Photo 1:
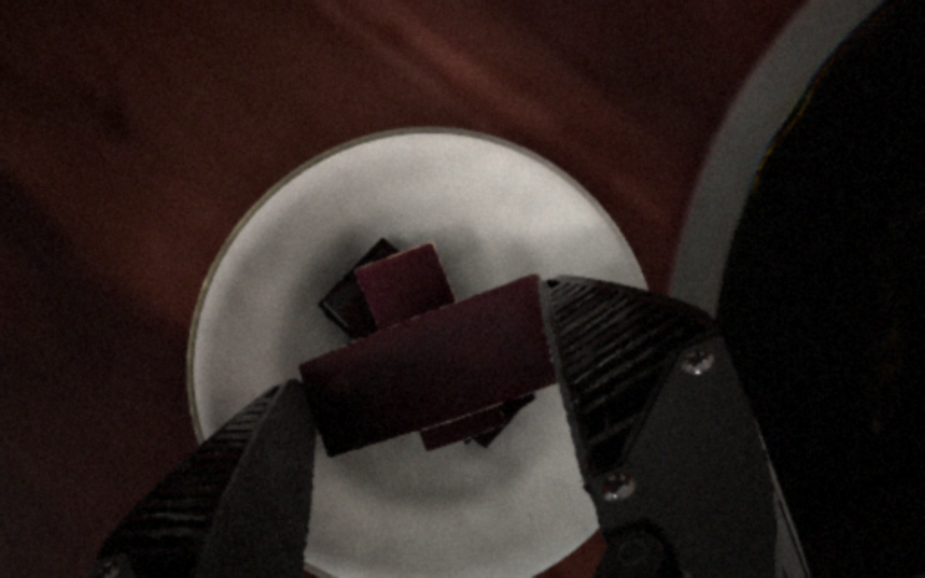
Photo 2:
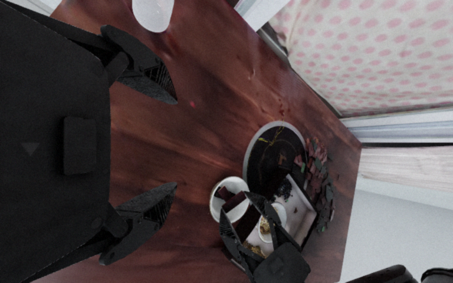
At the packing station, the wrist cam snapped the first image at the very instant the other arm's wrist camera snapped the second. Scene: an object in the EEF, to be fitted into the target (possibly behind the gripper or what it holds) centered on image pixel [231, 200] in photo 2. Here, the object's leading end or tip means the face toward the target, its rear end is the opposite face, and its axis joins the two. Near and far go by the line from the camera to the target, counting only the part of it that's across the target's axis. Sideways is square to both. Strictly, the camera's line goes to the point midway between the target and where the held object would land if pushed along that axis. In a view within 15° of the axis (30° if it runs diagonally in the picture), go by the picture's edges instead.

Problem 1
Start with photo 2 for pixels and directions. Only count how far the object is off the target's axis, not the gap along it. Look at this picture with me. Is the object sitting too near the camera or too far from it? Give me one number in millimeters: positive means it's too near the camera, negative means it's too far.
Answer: -0.8 mm
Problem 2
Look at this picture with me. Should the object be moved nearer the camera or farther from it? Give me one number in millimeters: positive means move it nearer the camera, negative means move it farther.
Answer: +0.8 mm
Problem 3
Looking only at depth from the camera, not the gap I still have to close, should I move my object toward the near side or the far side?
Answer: Toward the near side.
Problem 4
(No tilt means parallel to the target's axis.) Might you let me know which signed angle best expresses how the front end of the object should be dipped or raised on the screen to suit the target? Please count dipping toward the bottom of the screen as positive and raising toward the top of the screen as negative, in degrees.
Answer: +14°
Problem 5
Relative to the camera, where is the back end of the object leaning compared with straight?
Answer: Toward the camera
